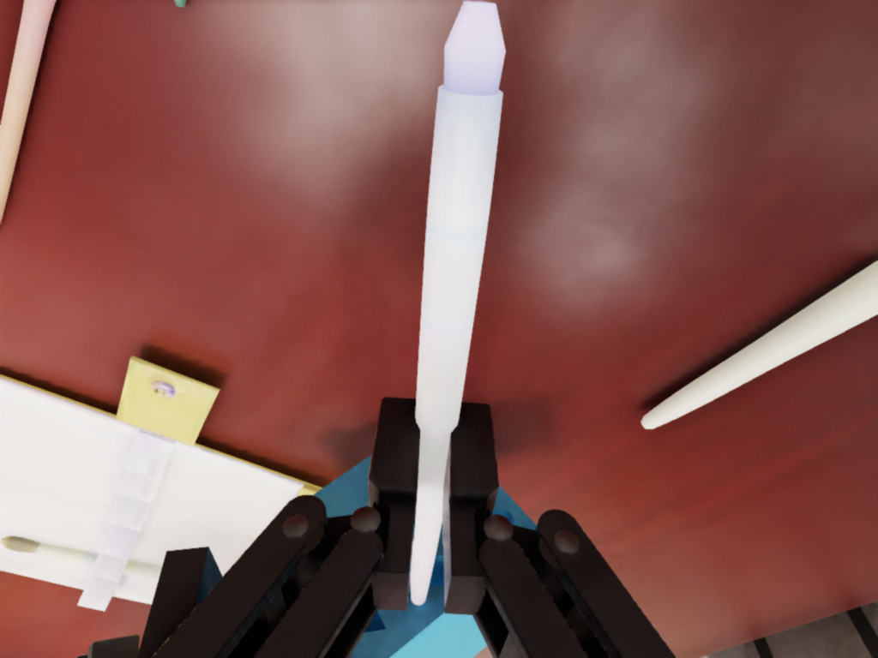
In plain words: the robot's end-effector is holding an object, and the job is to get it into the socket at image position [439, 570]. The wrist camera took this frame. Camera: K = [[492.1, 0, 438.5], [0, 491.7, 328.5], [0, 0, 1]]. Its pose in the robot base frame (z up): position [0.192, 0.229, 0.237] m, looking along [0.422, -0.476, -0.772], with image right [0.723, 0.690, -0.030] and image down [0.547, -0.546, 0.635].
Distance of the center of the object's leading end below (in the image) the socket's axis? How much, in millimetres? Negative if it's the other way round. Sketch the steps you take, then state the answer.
Leading end at (418, 599), socket at (439, 570)
Gap along the axis ≈ 0.4 mm
Pushed straight in, it lands at (418, 599)
Its miss has a component of 26.8 px down in the image
Scale that way ≈ 3.51 px/mm
Offset = 26.8 / 3.51 = 7.6 mm
Answer: 7.6
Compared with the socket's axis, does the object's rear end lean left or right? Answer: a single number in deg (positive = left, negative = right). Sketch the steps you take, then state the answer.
Leading end at (418, 599)
50 mm back along its center line: (427, 508)
If it were straight, that would be at (352, 507)
The difference has a component of 71.8 px right
At about 4.25 px/mm, that's 71.8 / 4.25 = 16.9 mm
Its rear end leans asin(16.9 / 50) = 20° that way, so its leading end points left
Answer: -20
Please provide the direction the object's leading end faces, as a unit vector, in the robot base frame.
[0.64, -0.77, -0.02]
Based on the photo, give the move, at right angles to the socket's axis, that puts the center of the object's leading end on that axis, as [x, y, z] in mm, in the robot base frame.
[3.1, 5.2, -7.8]
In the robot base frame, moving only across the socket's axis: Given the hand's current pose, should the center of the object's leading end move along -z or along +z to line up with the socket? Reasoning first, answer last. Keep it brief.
Move right ≈ 6.3 mm, along [0.51, 0.86, -0.03]
Move down in the image ≈ -7.6 mm, along [0.02, 0.03, 1.00]
z: 6.3 × -0.03 + -7.6 × 1.0 = -7.8 mm
Answer: -z
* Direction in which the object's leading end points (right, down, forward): [-0.07, 0.76, 0.65]
